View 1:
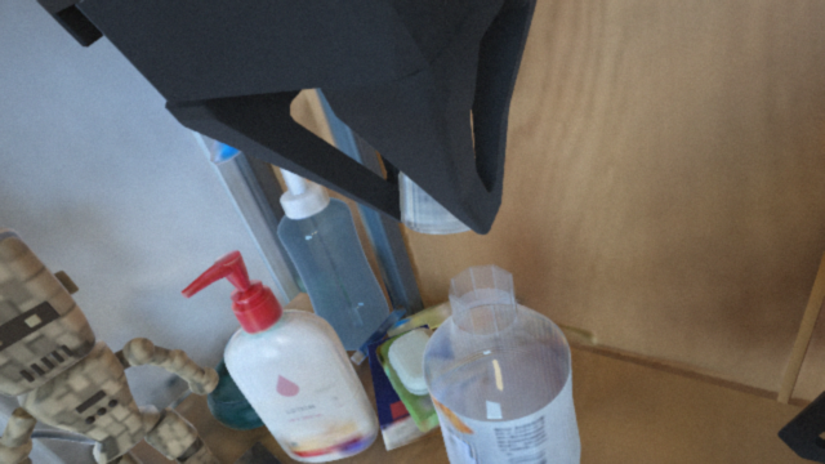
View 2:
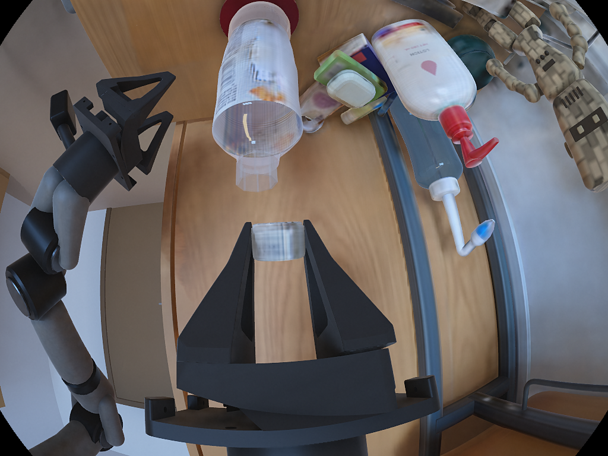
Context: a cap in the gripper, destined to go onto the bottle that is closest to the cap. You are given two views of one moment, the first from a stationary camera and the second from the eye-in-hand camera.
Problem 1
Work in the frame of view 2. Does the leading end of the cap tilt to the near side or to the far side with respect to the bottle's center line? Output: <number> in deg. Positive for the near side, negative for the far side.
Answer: 16

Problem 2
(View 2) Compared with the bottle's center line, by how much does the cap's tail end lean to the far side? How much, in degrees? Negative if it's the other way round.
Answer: 16

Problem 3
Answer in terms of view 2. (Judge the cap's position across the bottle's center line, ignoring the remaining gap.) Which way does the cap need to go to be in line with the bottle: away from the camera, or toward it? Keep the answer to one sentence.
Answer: It needs to go toward the camera.

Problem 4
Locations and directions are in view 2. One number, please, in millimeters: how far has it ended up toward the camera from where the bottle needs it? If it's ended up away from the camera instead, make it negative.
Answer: -1.4 mm
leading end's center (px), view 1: [444, 222]
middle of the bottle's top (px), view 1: [480, 284]
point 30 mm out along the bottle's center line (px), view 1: [465, 212]
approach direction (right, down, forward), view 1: [0.24, 0.83, 0.50]
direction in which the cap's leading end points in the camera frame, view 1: [0.07, 0.95, 0.31]
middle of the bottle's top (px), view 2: [256, 183]
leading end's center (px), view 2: [277, 222]
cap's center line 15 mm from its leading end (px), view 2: [278, 250]
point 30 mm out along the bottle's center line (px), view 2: [258, 234]
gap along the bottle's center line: 0.0240 m
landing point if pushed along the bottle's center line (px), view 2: [274, 183]
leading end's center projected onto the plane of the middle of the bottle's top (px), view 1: [457, 276]

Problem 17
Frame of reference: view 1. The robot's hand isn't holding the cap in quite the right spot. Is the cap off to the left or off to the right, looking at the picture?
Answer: It's off to the left.
